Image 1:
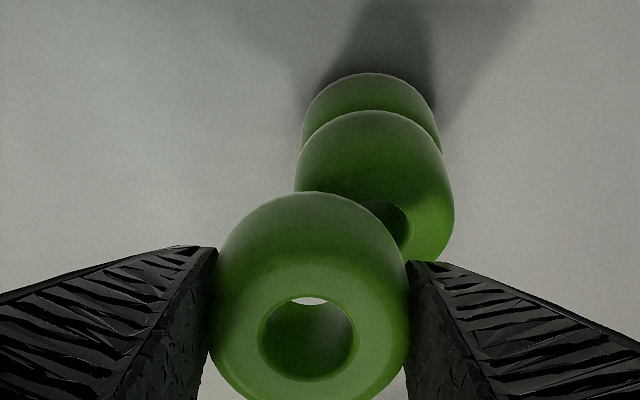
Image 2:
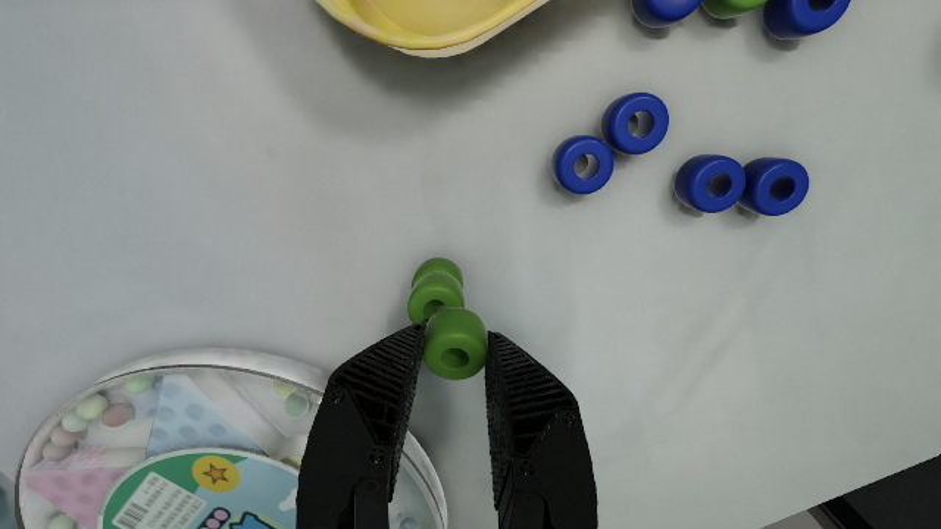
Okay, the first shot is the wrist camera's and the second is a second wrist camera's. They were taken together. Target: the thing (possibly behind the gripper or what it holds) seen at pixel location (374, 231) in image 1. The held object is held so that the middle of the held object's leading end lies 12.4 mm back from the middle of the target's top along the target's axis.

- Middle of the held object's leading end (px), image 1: [310, 269]
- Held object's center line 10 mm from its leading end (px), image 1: [309, 303]
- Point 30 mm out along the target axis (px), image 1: [389, 366]
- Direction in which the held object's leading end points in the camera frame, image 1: [0.00, -0.38, 0.93]
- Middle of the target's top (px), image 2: [435, 311]
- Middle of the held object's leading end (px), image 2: [456, 329]
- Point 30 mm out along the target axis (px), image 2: [429, 342]
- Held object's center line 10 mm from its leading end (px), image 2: [455, 344]
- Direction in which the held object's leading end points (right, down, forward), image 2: [0.01, -0.52, 0.85]
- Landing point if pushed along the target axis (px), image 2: [457, 316]
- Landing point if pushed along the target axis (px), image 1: [310, 221]

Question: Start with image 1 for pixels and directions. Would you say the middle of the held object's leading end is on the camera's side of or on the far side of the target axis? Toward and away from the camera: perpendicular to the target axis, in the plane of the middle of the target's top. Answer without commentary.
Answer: Camera's side

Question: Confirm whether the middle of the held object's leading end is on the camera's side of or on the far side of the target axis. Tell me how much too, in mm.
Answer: 3 mm to the camera's side

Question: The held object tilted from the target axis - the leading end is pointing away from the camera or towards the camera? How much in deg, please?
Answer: 13° away

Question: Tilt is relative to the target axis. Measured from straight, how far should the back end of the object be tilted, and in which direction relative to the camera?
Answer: 13°, away from the camera

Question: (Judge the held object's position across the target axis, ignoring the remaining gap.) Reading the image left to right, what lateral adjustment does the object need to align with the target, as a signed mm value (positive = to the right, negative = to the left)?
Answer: +10 mm

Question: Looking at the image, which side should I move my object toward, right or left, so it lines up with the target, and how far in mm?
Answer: Right, 10 mm
